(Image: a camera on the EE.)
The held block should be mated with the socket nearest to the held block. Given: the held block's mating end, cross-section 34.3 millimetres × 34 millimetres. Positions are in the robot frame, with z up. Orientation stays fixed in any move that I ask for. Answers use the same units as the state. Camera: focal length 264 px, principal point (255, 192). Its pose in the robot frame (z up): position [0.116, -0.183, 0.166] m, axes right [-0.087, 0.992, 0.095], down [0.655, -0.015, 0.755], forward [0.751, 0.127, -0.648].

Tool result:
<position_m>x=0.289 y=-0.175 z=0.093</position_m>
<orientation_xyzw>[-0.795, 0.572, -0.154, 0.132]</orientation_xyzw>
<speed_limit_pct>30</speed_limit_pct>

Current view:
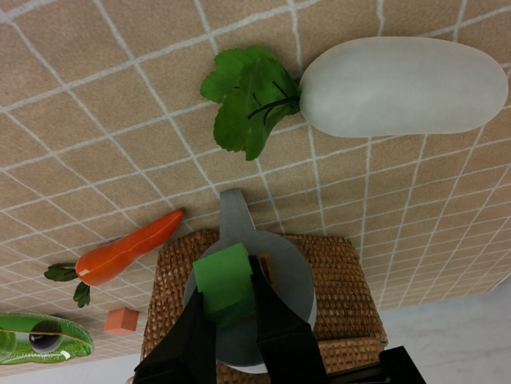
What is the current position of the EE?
x=0.289 y=-0.175 z=0.093
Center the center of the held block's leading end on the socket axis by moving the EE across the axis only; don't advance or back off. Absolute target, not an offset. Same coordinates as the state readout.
x=0.287 y=-0.170 z=0.089
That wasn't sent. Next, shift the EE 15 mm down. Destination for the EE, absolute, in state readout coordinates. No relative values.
x=0.289 y=-0.175 z=0.078
